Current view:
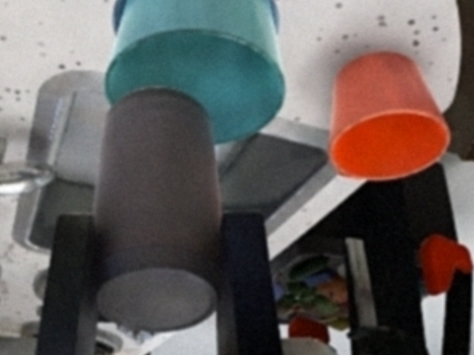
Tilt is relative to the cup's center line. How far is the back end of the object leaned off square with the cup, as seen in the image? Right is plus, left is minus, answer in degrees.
4°
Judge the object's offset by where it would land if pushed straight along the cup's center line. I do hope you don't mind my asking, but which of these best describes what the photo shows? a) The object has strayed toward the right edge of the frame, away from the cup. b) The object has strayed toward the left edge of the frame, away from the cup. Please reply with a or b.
b
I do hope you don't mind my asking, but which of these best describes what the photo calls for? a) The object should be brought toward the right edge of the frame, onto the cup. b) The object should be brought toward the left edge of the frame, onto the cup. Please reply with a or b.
a
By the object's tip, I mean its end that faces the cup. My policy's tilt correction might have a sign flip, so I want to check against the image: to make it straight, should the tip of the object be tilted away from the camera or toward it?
The tip should be tilted toward the camera.
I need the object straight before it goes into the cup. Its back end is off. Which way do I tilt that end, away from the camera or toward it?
Away from the camera.
